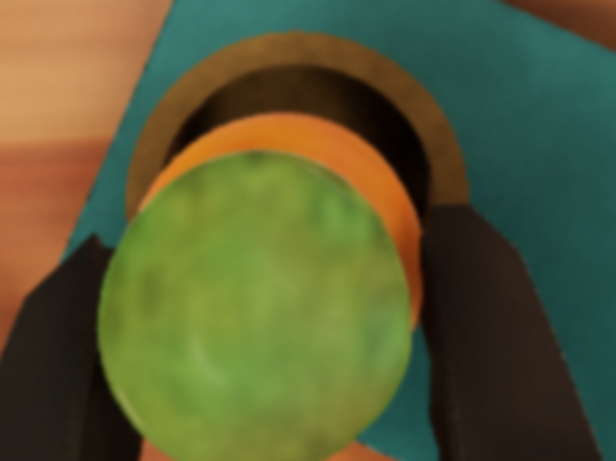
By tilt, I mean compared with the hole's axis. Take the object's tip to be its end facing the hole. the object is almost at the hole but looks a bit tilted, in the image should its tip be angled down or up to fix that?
its tip should be angled up.

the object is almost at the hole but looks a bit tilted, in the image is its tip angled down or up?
its tip is angled down.

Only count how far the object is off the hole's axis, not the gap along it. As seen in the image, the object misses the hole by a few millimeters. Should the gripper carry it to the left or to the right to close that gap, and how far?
To the right, 1.0 mm

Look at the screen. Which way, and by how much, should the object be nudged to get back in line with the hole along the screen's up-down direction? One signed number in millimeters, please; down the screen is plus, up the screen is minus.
-3.9 mm

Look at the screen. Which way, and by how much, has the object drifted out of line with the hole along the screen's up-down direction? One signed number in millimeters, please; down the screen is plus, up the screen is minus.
+3.9 mm
